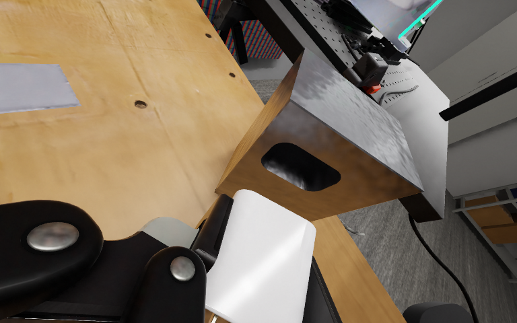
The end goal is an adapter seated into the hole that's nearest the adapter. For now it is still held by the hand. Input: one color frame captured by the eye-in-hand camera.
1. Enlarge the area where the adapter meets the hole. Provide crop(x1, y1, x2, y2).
crop(190, 63, 450, 323)
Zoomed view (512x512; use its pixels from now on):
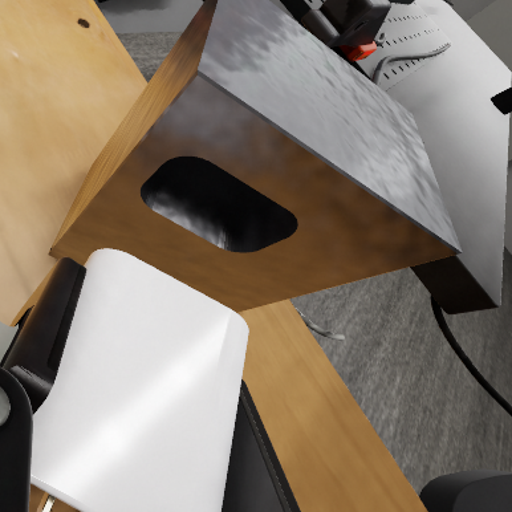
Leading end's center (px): [159, 302]
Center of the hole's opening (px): [215, 210]
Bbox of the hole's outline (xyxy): [140, 156, 297, 252]
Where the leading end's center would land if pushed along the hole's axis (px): [181, 212]
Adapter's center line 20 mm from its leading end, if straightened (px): [138, 388]

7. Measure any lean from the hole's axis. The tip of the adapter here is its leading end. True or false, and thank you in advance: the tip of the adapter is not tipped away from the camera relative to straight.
False

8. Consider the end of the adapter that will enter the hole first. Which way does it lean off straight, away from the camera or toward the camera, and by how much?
Away from the camera, 7°

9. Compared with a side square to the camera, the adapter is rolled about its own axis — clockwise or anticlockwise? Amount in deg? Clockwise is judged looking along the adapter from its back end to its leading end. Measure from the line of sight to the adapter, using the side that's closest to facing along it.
12 degrees clockwise

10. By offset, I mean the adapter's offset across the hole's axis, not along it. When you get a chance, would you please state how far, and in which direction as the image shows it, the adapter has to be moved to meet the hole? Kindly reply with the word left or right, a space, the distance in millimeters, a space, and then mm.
right 9.9 mm

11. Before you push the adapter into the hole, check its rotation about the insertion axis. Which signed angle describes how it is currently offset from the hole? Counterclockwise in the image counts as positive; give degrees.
+11°

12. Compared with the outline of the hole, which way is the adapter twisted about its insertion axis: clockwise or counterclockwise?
It's twisted counterclockwise.

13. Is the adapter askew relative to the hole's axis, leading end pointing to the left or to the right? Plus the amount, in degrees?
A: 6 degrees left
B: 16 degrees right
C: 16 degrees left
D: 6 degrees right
D

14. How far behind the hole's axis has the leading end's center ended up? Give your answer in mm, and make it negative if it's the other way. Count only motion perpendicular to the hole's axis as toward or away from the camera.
4.2

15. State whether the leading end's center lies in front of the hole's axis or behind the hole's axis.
Behind

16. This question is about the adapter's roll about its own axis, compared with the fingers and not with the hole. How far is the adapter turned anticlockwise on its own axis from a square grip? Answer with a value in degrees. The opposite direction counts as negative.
12
